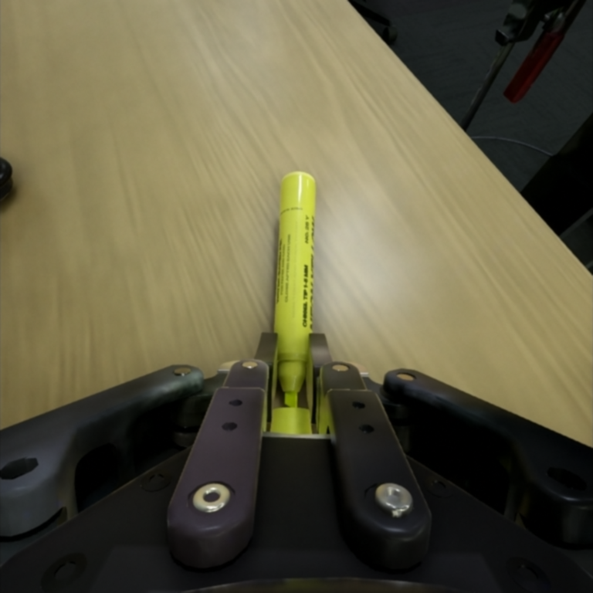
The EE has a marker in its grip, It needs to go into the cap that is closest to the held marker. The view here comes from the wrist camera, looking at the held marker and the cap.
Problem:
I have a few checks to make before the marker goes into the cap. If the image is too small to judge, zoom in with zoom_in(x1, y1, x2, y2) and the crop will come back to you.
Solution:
zoom_in(250, 330, 350, 430)
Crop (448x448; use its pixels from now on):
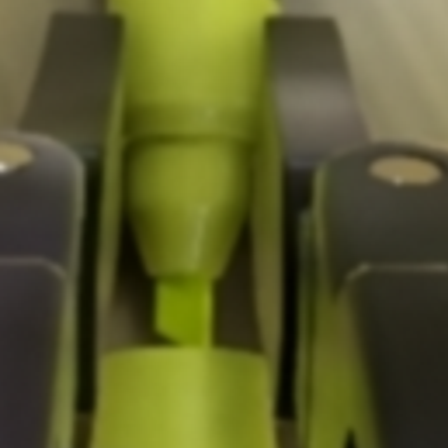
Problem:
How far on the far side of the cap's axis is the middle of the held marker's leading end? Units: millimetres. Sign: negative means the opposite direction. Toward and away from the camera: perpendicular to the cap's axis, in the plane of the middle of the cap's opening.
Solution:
4.5
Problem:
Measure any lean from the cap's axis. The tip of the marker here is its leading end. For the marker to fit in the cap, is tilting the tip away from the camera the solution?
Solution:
No
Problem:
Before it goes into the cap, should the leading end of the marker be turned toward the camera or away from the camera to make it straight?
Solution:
toward
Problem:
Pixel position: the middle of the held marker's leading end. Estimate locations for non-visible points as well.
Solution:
(191, 359)
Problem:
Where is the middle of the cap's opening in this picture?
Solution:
(184, 361)
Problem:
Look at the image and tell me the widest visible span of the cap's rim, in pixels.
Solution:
147 px
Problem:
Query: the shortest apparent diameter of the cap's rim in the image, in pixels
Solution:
23 px
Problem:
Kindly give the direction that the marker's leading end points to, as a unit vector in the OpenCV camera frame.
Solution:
[-0.03, 0.94, -0.33]
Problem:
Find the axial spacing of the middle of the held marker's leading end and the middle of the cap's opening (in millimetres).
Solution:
0.8 mm
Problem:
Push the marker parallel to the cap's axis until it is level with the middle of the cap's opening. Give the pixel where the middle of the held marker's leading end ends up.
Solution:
(191, 368)
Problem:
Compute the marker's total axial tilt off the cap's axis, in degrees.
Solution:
7°
